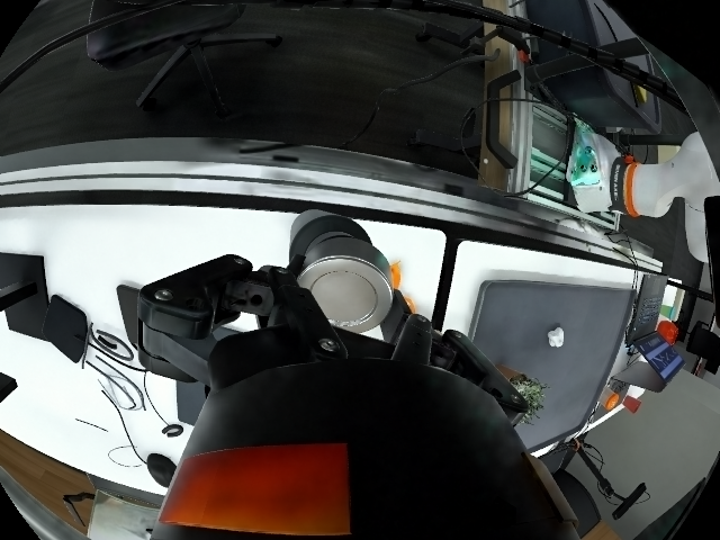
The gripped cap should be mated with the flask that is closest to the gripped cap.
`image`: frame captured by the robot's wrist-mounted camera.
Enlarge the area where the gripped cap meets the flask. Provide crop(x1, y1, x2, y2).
crop(260, 180, 430, 350)
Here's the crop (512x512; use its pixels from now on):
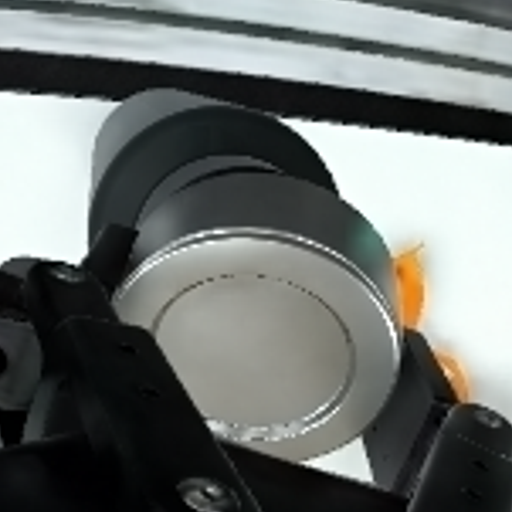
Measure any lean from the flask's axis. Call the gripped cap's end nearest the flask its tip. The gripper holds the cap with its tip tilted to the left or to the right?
The tip is tilted to the right.
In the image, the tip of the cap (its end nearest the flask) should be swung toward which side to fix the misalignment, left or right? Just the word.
left
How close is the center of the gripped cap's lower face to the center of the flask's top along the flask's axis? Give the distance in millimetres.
Can't tell exactly at this size: probably 5 to 26 mm. A closer look would help.
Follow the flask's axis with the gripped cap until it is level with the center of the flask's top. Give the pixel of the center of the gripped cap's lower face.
(242, 271)
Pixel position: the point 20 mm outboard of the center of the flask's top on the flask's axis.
(259, 294)
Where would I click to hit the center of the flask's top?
(243, 272)
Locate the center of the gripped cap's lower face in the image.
(260, 295)
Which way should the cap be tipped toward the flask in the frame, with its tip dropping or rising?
dropping
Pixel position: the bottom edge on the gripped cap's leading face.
(265, 399)
